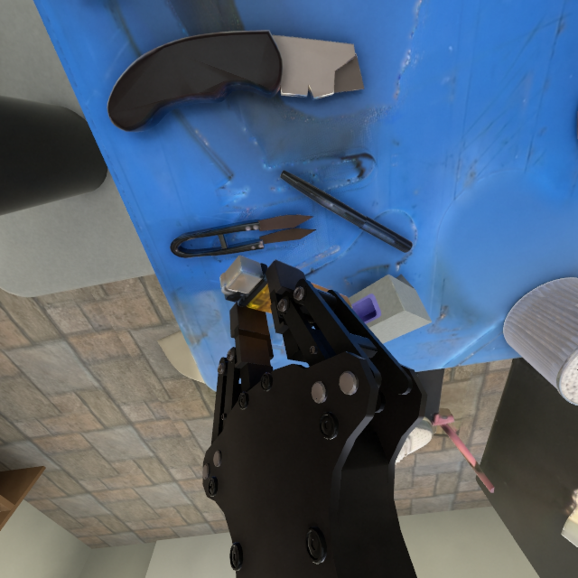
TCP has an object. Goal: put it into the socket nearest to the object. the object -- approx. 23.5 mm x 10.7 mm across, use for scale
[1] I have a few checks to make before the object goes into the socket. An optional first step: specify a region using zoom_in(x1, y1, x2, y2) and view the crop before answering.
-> zoom_in(220, 200, 460, 440)
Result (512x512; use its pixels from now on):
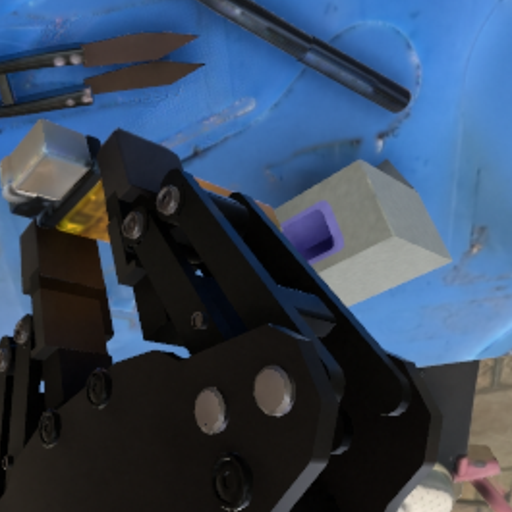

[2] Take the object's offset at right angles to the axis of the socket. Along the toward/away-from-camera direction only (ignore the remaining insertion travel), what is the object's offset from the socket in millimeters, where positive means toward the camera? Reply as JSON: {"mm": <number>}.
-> {"mm": 9}

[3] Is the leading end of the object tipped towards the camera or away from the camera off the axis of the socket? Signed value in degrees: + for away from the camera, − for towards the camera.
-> -1.5

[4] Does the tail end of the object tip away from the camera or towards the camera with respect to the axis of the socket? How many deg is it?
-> 1.5° away

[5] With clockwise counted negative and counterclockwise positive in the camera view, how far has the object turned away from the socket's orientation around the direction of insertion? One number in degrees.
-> +6.3°

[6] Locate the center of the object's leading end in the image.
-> (251, 240)

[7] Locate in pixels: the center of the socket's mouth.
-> (294, 244)

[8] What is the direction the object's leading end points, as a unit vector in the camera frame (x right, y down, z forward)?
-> [0.74, 0.25, 0.63]

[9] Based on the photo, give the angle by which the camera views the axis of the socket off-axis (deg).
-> 34.4

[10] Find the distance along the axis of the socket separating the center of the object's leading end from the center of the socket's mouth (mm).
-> 35

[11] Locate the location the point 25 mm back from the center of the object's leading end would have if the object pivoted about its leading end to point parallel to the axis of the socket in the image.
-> (196, 223)

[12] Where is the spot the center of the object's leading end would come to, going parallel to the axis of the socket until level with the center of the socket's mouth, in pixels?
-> (313, 259)
